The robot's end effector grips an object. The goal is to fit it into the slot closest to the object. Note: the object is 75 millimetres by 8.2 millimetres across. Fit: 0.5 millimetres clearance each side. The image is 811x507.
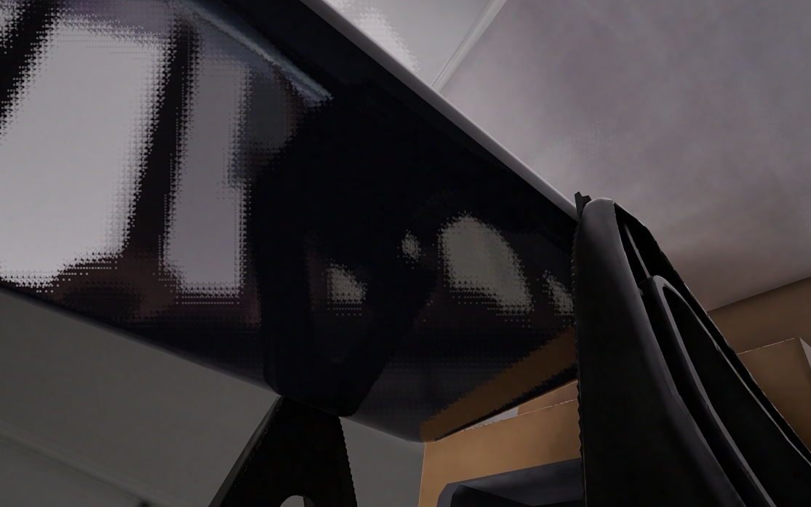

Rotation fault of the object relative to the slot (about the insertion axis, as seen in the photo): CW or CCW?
CCW
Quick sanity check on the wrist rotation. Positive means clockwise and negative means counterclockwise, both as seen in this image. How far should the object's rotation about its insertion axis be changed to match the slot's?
6°
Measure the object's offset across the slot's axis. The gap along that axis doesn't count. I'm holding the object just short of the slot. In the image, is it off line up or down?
up
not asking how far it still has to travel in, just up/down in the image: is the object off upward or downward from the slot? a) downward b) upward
b
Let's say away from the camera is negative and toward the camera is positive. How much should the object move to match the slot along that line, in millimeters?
+1.8 mm
